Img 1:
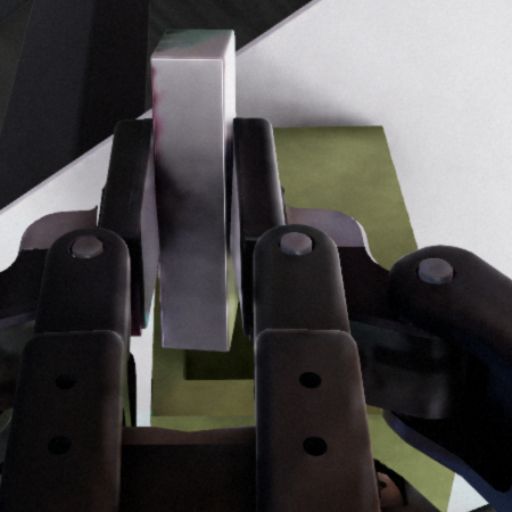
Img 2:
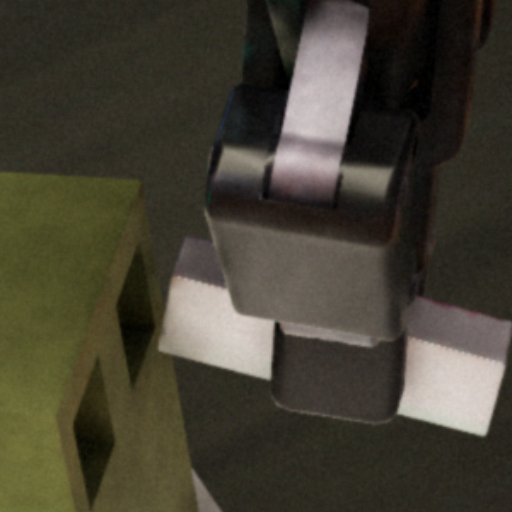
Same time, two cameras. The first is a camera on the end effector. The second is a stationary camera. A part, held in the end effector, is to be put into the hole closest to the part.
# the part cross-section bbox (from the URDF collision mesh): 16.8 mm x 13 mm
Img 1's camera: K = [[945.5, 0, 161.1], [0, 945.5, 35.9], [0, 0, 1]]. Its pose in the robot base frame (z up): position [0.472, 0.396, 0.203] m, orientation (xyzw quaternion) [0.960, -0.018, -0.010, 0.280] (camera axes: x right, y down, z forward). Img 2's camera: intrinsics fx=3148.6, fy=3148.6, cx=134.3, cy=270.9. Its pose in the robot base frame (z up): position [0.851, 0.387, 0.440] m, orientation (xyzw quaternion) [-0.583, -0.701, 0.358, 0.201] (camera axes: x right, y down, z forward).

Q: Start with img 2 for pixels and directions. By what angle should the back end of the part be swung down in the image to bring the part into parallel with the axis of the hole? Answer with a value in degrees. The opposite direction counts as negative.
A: -11
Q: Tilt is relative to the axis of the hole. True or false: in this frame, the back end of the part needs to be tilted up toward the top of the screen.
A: True
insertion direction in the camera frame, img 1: [0.04, 0.84, 0.54]
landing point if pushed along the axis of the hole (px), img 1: [201, 343]
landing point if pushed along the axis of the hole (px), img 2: [141, 290]
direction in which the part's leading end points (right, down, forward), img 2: [-0.96, -0.25, 0.08]
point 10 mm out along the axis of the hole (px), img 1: [224, 301]
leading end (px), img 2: [170, 292]
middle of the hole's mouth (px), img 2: [135, 316]
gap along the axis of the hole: 5 mm
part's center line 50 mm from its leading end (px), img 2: [452, 366]
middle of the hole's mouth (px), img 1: [225, 336]
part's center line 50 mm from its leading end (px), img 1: [194, 86]
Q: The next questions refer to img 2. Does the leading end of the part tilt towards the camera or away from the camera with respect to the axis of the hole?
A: towards
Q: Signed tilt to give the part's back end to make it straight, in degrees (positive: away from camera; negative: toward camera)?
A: -11°
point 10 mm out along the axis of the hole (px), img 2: [192, 320]
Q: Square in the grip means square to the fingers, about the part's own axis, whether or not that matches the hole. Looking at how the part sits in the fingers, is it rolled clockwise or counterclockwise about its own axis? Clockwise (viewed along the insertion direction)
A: clockwise
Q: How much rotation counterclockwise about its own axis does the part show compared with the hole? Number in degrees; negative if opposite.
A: -9
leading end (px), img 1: [201, 325]
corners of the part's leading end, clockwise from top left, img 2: [185, 233], [170, 309], [154, 351], [170, 275]
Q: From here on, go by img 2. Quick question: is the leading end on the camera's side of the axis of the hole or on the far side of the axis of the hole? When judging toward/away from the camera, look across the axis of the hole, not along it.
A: far side
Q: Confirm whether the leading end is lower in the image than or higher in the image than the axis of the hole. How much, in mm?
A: higher, 4 mm
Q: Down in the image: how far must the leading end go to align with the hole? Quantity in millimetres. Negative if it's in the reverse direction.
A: 4
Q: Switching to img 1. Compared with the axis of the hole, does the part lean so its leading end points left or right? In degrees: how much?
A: right, 1 degree
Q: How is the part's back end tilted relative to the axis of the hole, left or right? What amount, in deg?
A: left, 1 degree
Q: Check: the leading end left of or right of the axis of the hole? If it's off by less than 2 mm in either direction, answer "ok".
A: left
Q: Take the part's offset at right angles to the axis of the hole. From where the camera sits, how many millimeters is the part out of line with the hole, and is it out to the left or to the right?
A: 5 mm, to the left
